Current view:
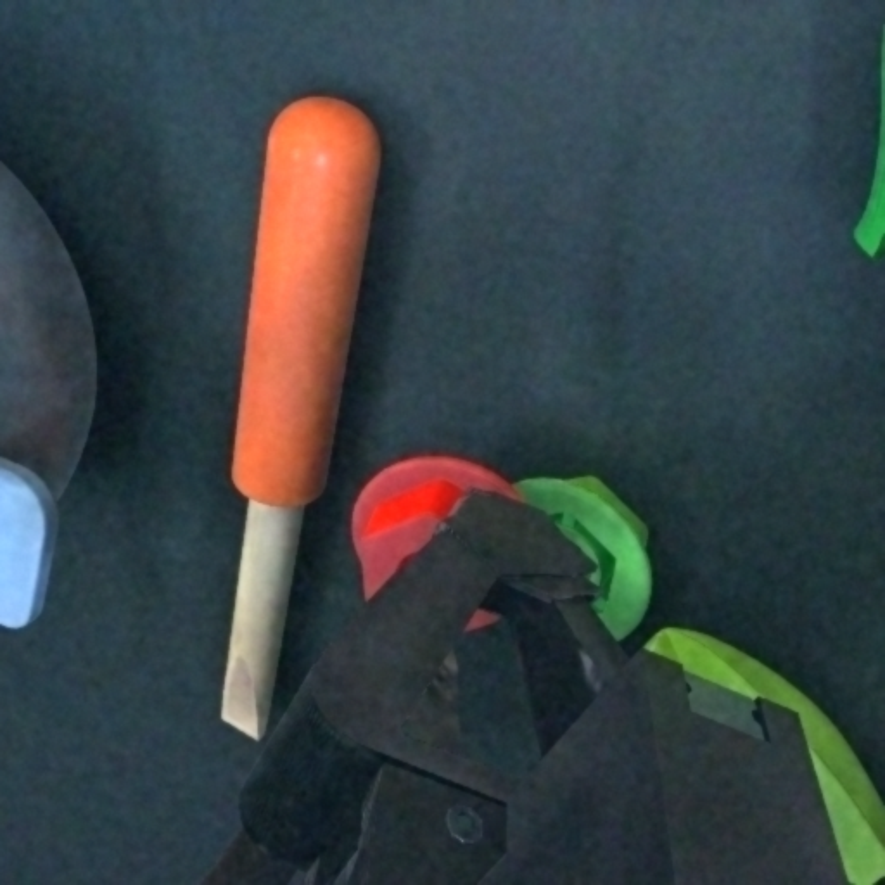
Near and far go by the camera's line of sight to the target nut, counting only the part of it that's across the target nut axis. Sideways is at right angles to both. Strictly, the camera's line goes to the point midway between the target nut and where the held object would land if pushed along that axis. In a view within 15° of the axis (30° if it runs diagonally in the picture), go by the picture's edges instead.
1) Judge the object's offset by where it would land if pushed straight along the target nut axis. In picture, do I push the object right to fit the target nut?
Yes
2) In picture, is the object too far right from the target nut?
No
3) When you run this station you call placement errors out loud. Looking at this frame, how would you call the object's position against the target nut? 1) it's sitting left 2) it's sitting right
1
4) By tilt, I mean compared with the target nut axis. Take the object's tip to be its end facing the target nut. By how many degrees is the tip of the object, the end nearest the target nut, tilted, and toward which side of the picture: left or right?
17° to the left
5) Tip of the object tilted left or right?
Left
